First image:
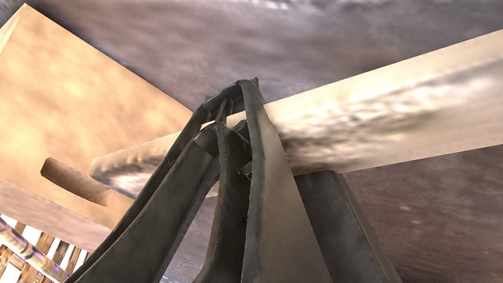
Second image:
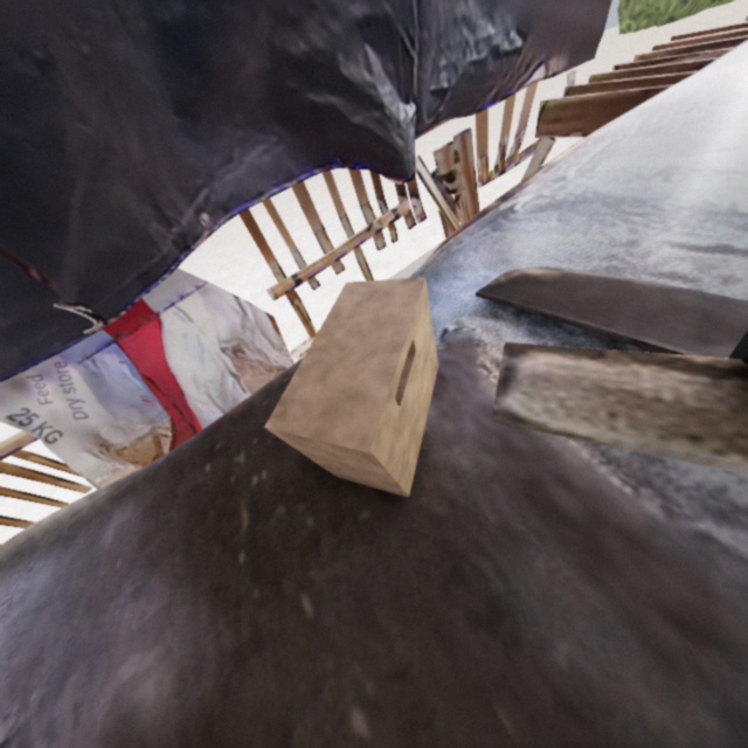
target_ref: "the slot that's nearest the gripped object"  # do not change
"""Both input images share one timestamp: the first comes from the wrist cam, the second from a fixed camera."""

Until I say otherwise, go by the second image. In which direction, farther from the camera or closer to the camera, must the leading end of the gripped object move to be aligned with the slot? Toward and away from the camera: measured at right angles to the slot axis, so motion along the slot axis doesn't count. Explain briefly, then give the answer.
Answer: The second image: leading end at [498, 379], slot at [406, 371]
The first image: leading end at [125, 183], slot at [77, 183]
Let g be the gap along the axis, d the offset away from the second image's camera, and s the offset downward in the second image
s ≈ 0.0 mm
In the second image it looks 23.6 mm out along the axis: 0.96 g + 0.29 d = 23.6
In the first image it looks 4.8 mm across the axis (down is positive): -0.98 d + 0.22 s = 4.8
Solving: g = 26.1 mm, d = -4.9 mm
Final answer: Farther
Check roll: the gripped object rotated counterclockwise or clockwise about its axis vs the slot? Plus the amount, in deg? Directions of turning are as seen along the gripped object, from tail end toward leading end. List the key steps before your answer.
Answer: Across its leading end, its midline runs from [491, 418] to [504, 345]
Matched to the slot, that would run from [492, 417] to [504, 347]
So it's rolled about 3° counterclockwise
Final answer: Counterclockwise, 3°
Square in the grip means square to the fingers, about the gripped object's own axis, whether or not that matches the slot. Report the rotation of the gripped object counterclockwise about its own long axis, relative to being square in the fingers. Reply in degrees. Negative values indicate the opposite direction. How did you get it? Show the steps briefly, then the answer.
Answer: Across its leading end, its midline runs from [491, 418] to [504, 345]
Square in the fingers, that would run from [492, 415] to [503, 349]
So it's rolled about 8° counterclockwise
Final answer: +8
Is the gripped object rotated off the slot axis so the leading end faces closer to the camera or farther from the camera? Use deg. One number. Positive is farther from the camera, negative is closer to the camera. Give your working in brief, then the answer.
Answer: Leading end at [498, 379]
30 mm back along its center line: [661, 401]
If it were straight, that would be at [657, 393]
The difference has a component of 4.8 px closer to the camera
At about 3.0 px/mm, that's 4.8 / 3.0 = 1.6 mm
Its tail end leans asin(1.6 / 30) = 3° that way, so its leading end points farther from the camera
Final answer: +3
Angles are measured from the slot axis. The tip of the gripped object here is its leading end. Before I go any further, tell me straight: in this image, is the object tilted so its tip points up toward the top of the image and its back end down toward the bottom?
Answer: Yes
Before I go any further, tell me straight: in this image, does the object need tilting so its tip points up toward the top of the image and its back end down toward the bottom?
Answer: No
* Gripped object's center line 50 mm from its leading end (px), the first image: [259, 151]
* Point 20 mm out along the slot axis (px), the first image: [110, 170]
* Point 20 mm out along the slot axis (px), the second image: [474, 377]
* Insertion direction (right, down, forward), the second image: [-0.91, -0.09, 0.41]
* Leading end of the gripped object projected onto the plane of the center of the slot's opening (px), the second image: [401, 370]
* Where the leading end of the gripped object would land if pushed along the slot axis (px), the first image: [81, 199]
